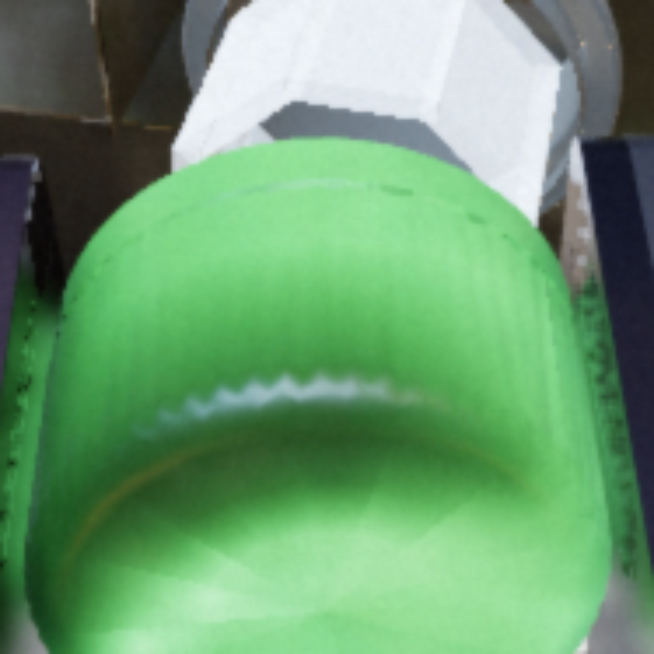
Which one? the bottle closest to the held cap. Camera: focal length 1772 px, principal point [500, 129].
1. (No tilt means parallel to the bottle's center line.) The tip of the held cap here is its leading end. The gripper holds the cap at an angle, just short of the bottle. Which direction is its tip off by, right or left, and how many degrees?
Left, 12.2 degrees

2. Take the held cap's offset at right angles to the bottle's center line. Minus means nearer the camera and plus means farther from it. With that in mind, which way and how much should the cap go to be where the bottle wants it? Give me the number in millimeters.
-2 mm
